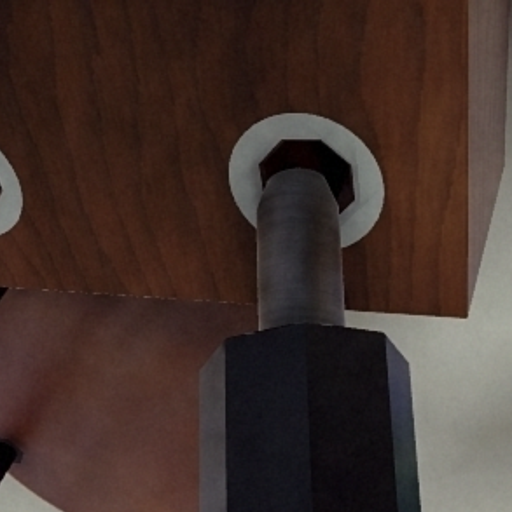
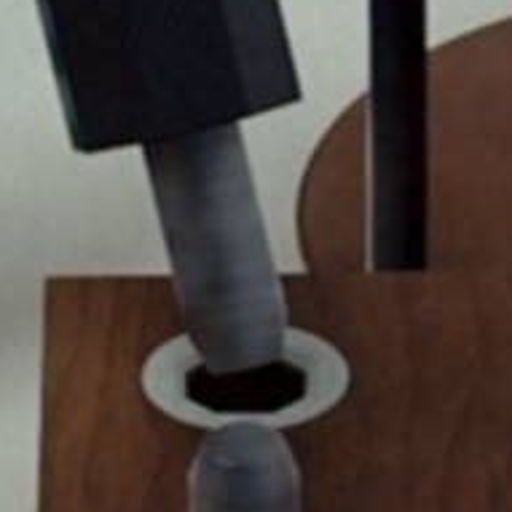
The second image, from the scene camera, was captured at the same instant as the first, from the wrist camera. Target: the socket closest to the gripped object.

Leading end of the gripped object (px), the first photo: (296, 183)
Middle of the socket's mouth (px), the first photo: (304, 186)
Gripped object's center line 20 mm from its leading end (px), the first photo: (302, 332)
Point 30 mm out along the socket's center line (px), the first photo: (229, 342)
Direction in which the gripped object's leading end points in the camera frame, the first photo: [-0.01, -0.94, 0.33]
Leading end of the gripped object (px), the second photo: (247, 365)
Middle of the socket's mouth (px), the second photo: (245, 376)
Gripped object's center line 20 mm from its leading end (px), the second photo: (198, 167)
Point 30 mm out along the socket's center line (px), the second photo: (241, 110)
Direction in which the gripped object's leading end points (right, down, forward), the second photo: [0.24, 0.97, 0.09]
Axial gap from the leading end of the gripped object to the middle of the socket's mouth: 2.4 mm
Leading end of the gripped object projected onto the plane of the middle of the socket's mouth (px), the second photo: (247, 386)
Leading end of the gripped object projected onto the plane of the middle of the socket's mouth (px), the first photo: (301, 173)
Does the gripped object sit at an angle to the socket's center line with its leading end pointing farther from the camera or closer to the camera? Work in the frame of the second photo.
Closer
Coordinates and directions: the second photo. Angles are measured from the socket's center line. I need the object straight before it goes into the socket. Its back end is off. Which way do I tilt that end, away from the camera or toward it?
Toward the camera.
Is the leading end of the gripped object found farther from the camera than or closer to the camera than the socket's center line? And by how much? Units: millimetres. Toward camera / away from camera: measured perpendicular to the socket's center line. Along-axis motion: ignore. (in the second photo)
1.9 mm closer
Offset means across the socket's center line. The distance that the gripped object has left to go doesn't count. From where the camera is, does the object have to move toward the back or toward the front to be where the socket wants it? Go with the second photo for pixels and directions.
back
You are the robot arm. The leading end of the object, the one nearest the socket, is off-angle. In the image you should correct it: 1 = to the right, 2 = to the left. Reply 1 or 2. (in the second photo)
2
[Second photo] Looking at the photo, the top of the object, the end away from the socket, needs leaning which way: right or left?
right
